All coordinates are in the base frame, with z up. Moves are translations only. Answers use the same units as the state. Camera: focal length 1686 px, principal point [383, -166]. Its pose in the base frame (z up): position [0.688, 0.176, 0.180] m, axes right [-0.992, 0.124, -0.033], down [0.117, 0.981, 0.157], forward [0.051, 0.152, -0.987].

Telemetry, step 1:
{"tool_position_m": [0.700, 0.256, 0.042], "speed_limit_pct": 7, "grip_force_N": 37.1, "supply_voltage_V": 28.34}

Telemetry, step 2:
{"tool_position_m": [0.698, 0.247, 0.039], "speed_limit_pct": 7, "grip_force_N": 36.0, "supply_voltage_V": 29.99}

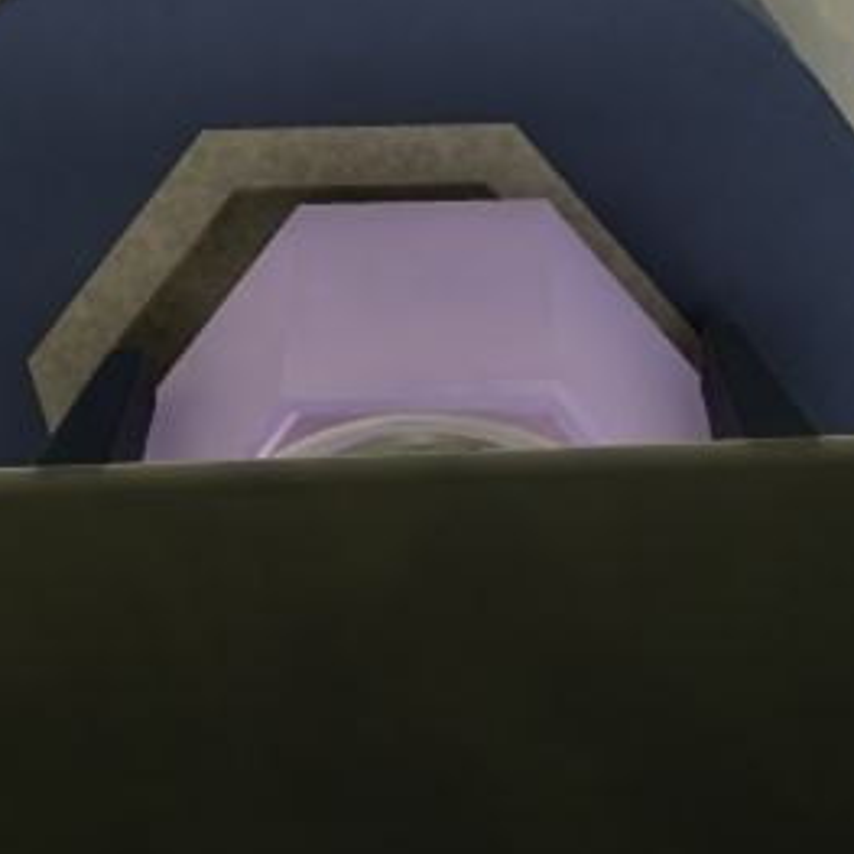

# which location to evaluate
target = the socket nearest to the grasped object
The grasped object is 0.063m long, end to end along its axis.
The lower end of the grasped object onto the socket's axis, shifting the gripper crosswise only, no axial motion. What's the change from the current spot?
[0.006, -0.001, 0.000]
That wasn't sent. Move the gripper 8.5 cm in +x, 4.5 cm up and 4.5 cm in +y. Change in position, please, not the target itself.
[0.085, 0.045, 0.045]
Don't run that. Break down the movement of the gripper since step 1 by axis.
[-0.002, -0.009, -0.003]
